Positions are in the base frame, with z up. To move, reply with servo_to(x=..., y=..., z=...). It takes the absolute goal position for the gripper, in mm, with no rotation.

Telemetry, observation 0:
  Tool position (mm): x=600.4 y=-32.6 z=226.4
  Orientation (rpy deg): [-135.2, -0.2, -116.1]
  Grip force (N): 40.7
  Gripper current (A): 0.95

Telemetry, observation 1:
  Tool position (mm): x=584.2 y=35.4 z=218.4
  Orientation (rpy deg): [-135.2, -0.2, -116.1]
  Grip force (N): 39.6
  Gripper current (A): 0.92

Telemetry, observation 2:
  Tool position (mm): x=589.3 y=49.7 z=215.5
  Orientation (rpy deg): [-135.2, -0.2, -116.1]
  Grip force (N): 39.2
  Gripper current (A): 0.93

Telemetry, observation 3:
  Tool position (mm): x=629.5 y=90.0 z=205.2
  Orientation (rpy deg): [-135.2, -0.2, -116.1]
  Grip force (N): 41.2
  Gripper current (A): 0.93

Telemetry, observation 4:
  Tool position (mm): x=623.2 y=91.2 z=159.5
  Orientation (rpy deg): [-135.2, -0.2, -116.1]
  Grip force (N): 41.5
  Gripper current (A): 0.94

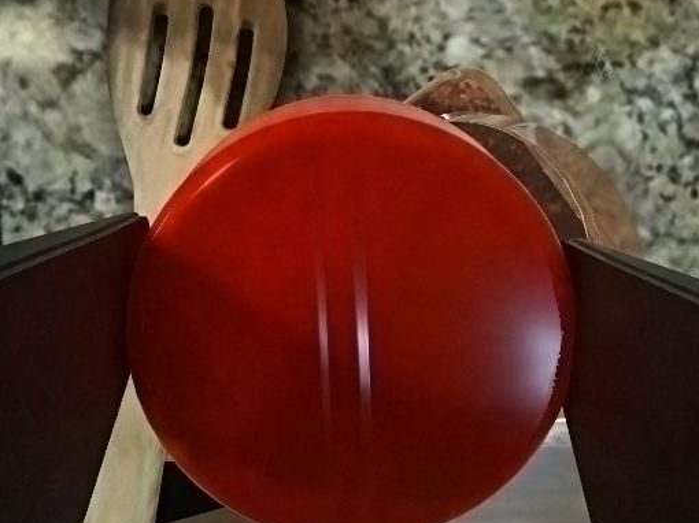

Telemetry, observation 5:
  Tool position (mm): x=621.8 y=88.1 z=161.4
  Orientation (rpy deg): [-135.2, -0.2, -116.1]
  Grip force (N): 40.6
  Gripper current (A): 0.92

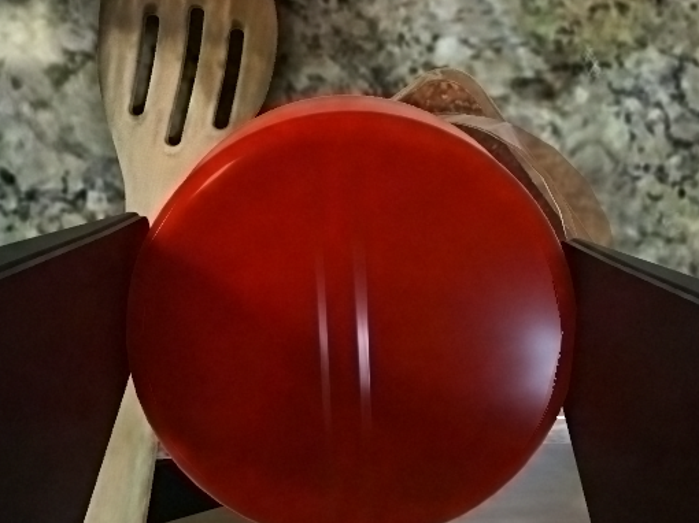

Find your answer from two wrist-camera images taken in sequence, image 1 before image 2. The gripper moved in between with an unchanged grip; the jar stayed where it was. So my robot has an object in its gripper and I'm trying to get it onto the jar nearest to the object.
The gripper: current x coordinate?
621.8

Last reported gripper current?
0.92 A

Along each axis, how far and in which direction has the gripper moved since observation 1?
x=37.6 y=52.7 z=-57.0
